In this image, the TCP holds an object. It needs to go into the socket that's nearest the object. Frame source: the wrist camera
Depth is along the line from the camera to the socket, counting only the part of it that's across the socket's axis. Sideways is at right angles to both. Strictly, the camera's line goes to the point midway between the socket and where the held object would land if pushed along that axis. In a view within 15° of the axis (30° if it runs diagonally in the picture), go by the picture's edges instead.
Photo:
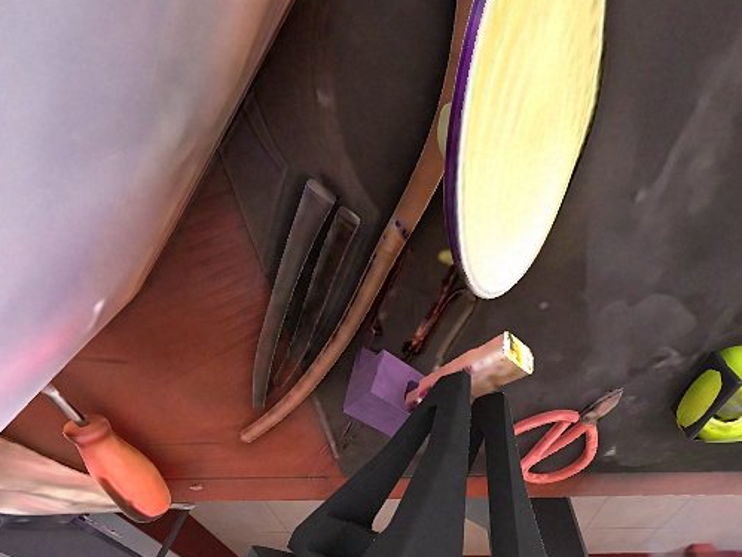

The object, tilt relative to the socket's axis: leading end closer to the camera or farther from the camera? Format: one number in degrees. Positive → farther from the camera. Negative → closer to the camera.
1
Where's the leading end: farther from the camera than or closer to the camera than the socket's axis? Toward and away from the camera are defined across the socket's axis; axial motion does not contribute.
Closer
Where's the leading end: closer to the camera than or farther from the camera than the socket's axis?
Closer
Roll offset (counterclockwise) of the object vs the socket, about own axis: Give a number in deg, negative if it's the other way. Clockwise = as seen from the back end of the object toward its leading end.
2
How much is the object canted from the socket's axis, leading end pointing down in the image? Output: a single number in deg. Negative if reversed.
-1
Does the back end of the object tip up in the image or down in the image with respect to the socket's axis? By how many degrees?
1° down
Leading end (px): [415, 405]
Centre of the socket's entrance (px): [421, 398]
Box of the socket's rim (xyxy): [402, 378, 437, 418]
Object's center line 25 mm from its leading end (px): [451, 386]
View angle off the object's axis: 41°
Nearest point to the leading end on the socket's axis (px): [423, 397]
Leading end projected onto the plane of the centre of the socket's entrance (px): [413, 406]
